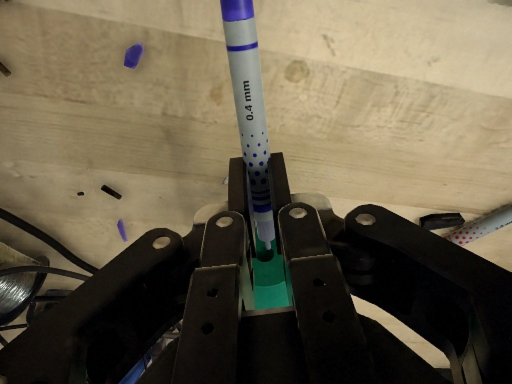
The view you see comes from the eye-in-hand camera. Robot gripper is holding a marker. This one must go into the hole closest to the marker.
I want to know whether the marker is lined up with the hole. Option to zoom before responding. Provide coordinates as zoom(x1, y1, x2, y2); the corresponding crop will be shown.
zoom(220, 190, 320, 290)
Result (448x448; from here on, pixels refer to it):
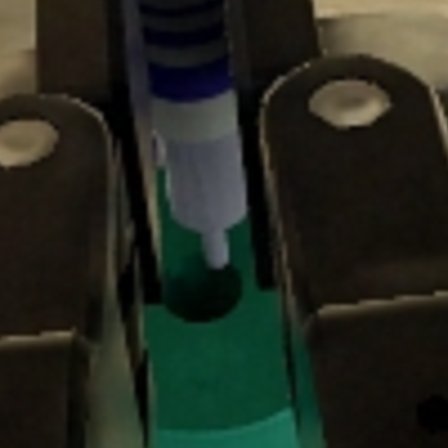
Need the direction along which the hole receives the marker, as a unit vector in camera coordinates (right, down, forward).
[0.08, 0.71, 0.70]
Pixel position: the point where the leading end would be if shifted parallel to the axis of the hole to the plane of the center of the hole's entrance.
(219,286)
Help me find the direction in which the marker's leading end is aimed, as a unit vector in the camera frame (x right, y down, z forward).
[0.11, 0.83, 0.54]
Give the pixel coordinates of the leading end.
(217,265)
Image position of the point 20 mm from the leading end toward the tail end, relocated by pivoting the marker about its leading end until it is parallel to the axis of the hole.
(206,140)
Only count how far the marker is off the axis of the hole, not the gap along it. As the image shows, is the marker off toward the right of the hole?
Yes
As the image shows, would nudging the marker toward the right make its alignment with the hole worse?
Yes
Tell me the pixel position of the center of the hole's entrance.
(201,287)
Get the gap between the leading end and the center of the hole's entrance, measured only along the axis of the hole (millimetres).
3.7
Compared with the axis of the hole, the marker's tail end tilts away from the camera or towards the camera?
Away
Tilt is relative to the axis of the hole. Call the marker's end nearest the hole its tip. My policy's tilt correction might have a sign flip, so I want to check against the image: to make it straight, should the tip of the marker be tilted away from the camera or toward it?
The tip should be tilted away from the camera.
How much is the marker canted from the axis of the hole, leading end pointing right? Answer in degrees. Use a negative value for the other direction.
+1
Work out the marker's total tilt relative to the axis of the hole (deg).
11
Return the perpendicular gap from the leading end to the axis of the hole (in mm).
2.0
